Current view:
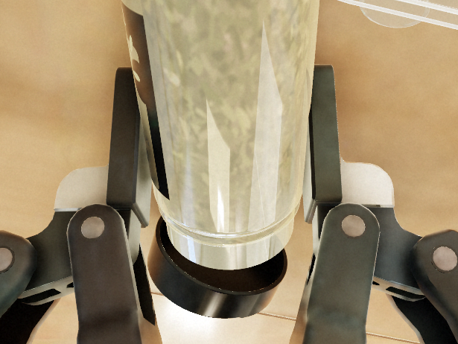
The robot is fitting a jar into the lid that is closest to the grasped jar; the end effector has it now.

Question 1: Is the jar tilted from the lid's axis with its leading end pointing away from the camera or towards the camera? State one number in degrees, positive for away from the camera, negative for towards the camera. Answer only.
12.1
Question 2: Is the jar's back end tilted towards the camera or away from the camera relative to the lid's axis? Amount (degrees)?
Towards, 12.1°
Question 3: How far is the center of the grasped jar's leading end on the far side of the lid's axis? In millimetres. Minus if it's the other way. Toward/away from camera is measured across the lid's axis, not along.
-7
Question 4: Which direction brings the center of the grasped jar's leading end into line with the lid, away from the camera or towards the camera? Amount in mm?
Away, 7 mm
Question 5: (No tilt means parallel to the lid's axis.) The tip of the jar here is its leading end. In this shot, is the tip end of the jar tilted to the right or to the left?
It's tilted to the right.
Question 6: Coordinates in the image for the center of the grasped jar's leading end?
[230, 220]
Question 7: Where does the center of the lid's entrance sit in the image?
[223, 242]
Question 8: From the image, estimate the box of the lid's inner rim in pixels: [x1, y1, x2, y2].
[159, 201, 283, 291]
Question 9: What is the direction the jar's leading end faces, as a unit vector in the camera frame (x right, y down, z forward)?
[0.03, 0.77, 0.64]
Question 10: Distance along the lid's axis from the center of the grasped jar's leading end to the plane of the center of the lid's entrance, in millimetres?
14 mm
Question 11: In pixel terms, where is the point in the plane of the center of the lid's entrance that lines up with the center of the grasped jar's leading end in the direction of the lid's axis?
[216, 253]
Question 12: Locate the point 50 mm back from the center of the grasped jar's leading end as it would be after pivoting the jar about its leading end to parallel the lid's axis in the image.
[291, 68]
